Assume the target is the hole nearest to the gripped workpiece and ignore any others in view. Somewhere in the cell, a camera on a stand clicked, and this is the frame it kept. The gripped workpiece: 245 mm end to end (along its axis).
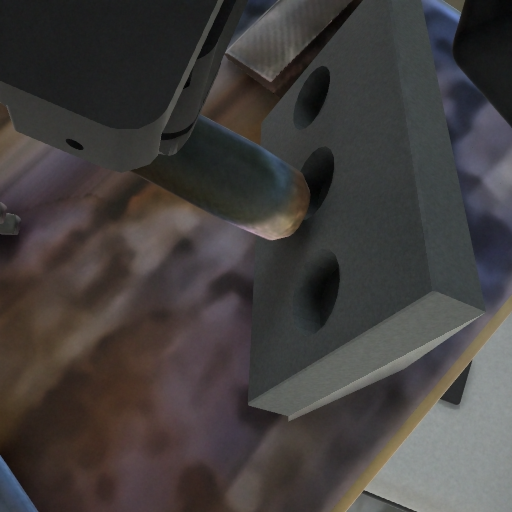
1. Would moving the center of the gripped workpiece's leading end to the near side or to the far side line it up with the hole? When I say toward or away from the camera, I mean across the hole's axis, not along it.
far side
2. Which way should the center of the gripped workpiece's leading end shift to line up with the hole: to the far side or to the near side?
far side
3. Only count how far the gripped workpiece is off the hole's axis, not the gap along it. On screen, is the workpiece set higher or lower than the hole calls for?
lower
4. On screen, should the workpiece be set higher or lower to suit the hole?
higher
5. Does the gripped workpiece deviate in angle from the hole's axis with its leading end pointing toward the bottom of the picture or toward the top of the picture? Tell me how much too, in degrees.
4.0° down
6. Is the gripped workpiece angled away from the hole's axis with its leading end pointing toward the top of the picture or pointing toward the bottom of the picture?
down
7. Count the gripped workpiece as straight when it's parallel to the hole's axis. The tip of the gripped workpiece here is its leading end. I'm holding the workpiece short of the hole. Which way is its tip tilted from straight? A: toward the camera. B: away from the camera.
A
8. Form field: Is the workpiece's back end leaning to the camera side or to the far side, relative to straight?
The back end leans 5.1° to the far side.
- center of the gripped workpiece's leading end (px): (296, 211)
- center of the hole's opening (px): (312, 182)
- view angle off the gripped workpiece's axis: 69.3°
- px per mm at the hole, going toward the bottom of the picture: 3.0
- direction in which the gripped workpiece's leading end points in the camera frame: [0.85, 0.41, 0.33]
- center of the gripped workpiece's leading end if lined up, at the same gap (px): (303, 178)
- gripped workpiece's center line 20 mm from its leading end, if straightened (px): (244, 189)
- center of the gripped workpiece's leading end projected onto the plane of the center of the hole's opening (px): (305, 215)
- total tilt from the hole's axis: 6.5°
